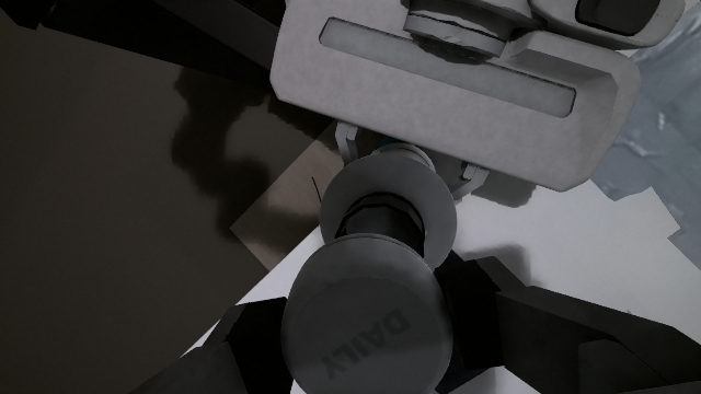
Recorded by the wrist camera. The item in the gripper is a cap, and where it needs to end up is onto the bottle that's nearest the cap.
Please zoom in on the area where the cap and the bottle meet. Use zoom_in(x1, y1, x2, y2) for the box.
zoom_in(240, 124, 510, 394)
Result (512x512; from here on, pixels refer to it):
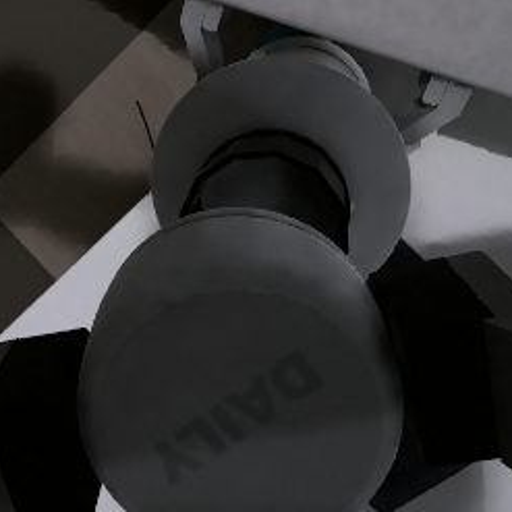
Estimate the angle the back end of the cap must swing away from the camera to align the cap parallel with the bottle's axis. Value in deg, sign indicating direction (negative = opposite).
+5
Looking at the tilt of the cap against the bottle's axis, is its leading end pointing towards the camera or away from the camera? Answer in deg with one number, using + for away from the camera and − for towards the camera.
+5
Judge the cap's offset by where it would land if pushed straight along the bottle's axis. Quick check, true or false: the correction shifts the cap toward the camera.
True
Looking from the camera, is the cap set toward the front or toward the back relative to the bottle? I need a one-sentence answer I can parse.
It is set toward the back.
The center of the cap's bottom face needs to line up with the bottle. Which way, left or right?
Left
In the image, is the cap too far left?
No
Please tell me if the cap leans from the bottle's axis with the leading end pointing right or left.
Left
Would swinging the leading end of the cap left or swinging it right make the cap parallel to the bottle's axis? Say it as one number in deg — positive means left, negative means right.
-8
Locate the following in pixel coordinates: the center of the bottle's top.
[262, 232]
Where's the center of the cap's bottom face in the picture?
[237, 339]
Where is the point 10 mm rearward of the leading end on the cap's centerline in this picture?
[237, 379]
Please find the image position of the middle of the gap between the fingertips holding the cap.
[236, 337]
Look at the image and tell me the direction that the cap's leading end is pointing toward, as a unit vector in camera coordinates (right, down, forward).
[0.04, -0.17, 0.98]
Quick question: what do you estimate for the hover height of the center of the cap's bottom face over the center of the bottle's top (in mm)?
33.8
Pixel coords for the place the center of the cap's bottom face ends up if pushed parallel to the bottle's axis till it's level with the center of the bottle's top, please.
[262, 247]
